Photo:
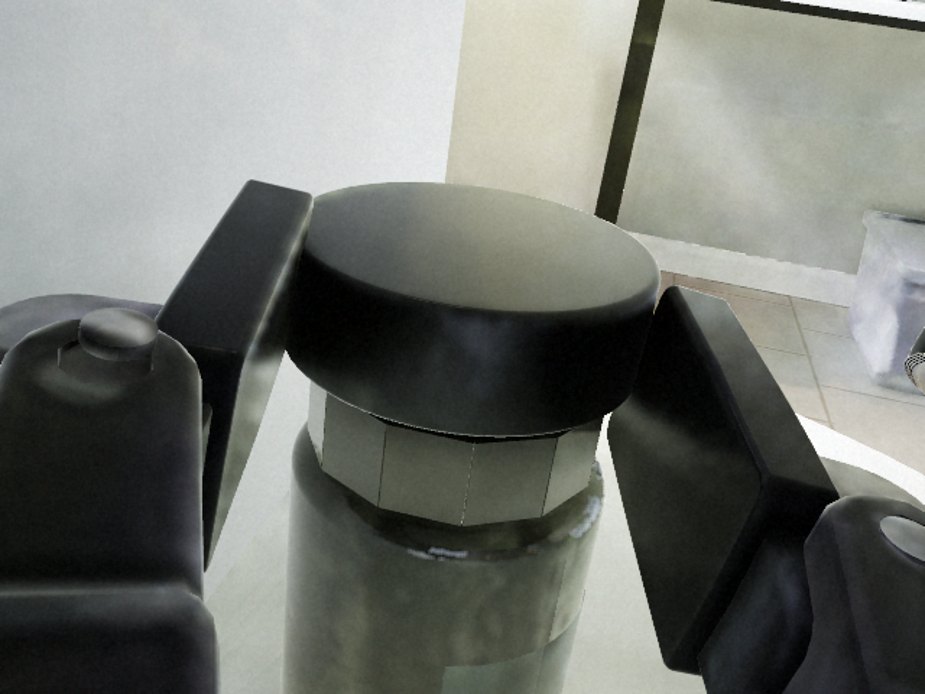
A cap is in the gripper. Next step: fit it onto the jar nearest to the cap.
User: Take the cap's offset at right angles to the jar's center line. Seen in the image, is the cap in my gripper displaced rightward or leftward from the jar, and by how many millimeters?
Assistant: Leftward, 0.7 mm
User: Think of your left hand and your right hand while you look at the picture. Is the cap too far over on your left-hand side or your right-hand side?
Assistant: It's too far over on the left-hand side.
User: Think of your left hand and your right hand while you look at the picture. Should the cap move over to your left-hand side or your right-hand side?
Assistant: It should move over to the right-hand side.
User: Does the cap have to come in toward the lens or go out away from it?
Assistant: out
